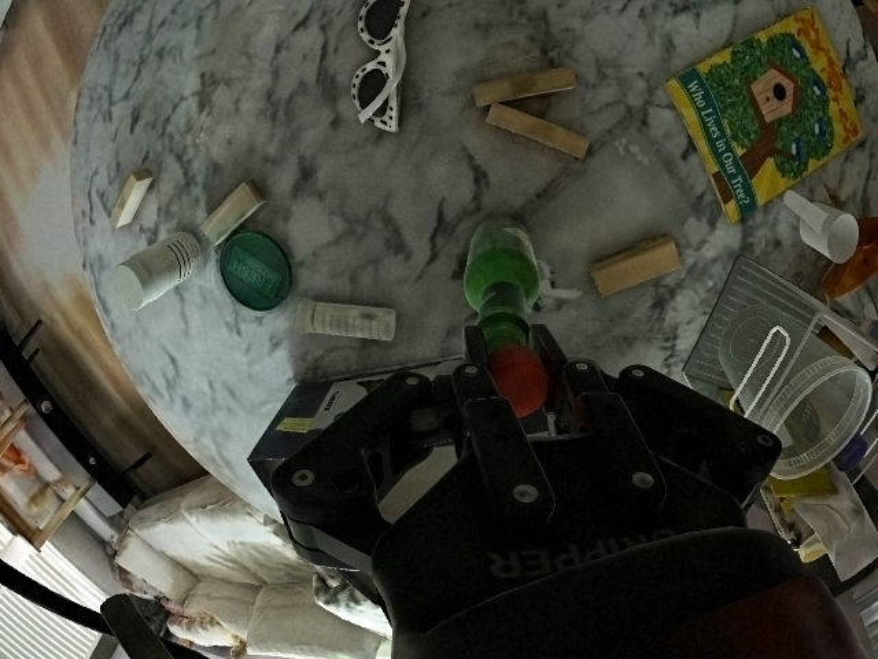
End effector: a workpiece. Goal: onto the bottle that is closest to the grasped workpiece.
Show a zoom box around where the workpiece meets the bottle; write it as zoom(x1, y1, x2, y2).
zoom(420, 260, 580, 420)
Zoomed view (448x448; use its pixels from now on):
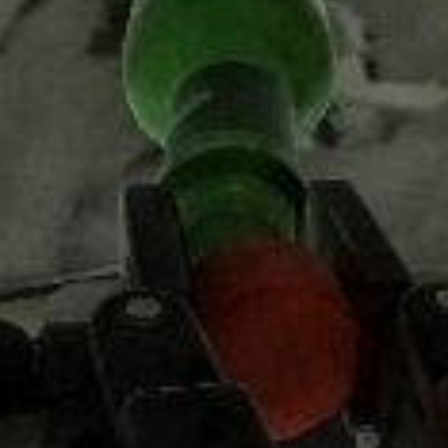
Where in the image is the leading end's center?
[255, 313]
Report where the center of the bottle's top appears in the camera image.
[230, 271]
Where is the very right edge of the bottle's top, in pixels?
[296, 271]
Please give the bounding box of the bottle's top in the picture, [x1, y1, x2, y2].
[166, 215, 295, 325]
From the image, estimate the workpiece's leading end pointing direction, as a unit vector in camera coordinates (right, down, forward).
[-0.02, -0.38, 0.92]
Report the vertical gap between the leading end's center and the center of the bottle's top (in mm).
20.6 mm
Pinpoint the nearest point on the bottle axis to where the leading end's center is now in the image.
[229, 350]
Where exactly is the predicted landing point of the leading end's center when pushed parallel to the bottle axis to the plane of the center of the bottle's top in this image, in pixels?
[253, 236]
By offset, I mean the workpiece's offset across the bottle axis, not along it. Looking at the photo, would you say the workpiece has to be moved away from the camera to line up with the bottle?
Yes
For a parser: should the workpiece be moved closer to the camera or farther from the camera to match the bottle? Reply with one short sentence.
It should be moved farther from the camera.
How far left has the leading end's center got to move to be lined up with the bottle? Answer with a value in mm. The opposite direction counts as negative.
3.6
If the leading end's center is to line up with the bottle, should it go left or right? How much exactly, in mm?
Left, 3.6 mm
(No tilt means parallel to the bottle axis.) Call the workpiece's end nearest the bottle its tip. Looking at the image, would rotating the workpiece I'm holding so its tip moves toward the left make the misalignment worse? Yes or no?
Yes
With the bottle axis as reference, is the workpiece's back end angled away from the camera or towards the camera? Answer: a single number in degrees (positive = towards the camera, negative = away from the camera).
6
